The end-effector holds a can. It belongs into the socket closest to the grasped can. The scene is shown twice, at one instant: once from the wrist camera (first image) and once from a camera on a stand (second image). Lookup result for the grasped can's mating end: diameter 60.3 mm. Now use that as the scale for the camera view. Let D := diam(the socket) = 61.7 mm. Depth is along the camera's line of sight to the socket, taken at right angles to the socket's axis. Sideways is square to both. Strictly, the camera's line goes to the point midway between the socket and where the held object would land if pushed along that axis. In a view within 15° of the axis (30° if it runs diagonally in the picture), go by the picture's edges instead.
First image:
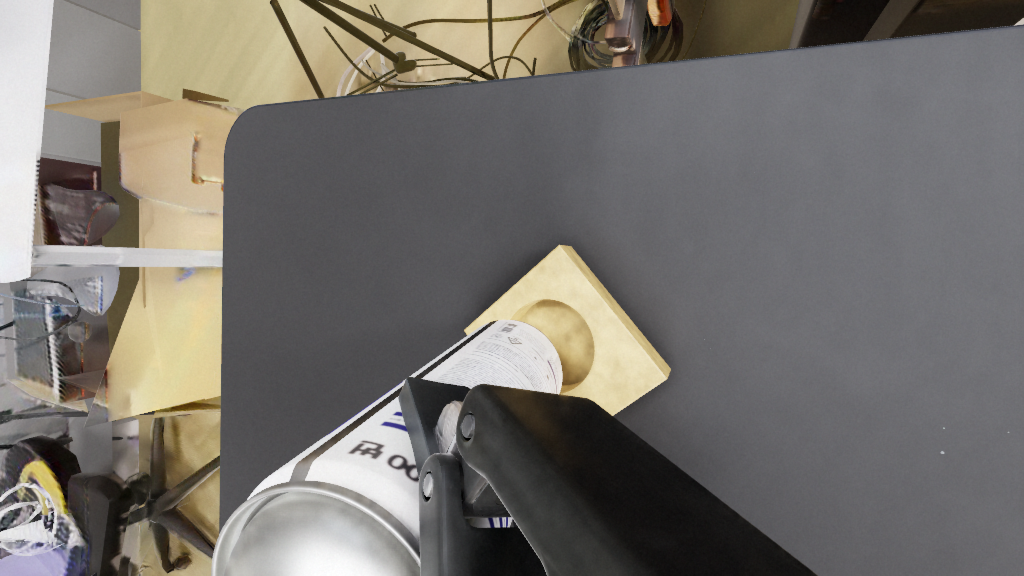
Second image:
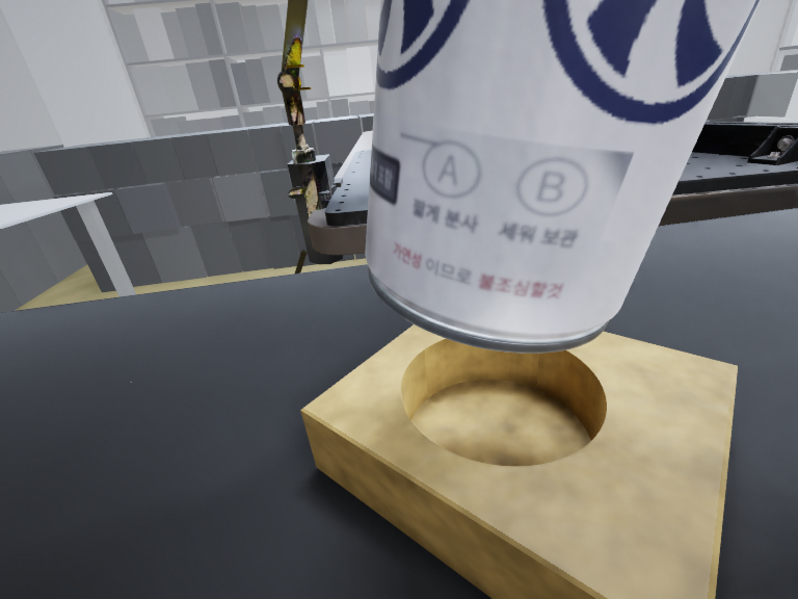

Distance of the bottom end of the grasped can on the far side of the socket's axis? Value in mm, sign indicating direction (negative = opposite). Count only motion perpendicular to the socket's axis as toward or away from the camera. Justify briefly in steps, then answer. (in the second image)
The second image: leading end at (483, 282), socket at (497, 383)
The first image: leading end at (511, 369), socket at (547, 346)
Let g be the gap along the axis, d the offset away from the second image's camera, and s the offset to the right in the second image
s ≈ -4.3 mm
In the second image it looks 24.7 mm out along the axis: 0.77 g + 0.64 d + 0.01 s = 24.7
In the first image it looks 24.2 mm out along the axis: 0.38 g - 0.74 d - 0.56 s = 24.2
Solving: g = 39.7 mm, d = -9.1 mm
Answer: -9.1
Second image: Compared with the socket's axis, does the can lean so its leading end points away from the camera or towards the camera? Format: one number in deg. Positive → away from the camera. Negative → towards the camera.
0
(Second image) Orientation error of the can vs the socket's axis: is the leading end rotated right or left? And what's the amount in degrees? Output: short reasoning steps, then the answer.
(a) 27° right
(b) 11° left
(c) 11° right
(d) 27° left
Leading end at (483, 282)
50 mm back along its center line: (539, 46)
If it were straight, that would be at (486, 47)
The difference has a component of 54.4 px right
At about 5.52 px/mm, that's 54.4 / 5.52 = 9.9 mm
Its rear end leans asin(9.9 / 50) = 11° that way, so its leading end points left
Answer: b
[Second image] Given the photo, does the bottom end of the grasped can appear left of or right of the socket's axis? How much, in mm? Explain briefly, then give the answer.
Leading end at (483, 282), socket at (497, 383)
Gap along the axis ≈ 40.0 mm
Pushed straight in, it lands at (482, 402)
Its miss has a component of 14.4 px left
Scale that way ≈ 3.34 px/mm
Offset = 14.4 / 3.34 = 4.3 mm
Answer: 4.3 mm left
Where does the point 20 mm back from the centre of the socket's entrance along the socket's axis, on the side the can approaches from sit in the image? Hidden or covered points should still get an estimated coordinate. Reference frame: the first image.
(536, 352)
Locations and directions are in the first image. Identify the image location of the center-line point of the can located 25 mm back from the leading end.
(499, 384)
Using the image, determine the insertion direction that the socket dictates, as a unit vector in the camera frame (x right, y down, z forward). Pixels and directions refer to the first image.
[0.41, -0.05, 0.91]
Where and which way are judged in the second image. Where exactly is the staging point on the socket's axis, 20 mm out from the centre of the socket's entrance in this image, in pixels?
(499, 330)
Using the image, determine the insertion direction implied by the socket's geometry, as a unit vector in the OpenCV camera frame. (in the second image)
[0.09, 0.88, 0.46]
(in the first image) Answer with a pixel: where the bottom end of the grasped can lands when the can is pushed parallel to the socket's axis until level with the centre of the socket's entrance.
(536, 356)
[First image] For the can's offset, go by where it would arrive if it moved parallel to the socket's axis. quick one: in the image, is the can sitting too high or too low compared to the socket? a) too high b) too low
b
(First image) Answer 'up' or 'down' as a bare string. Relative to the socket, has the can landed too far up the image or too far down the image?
down
